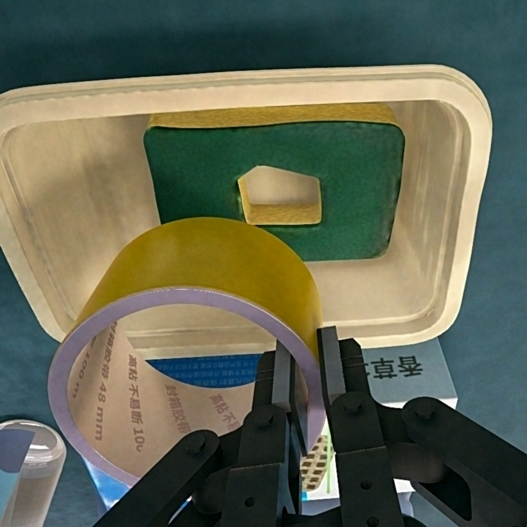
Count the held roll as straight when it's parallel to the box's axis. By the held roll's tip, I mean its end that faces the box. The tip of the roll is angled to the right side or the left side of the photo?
It is angled to the right side.
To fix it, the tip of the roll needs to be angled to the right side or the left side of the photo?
It needs to be angled to the left side.
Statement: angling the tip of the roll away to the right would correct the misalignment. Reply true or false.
false
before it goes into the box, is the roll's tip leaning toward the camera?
no
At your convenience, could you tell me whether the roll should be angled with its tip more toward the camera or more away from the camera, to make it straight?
Toward
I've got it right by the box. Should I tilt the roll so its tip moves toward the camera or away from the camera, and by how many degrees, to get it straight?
Tip toward the camera, 9°
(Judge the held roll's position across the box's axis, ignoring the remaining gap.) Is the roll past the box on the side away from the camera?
Yes
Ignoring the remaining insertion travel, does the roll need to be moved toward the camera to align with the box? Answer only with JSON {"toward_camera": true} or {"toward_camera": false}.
{"toward_camera": true}
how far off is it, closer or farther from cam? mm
farther, 31.8 mm
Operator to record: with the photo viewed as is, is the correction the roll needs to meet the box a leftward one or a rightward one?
Rightward
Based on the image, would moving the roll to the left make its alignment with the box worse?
Yes
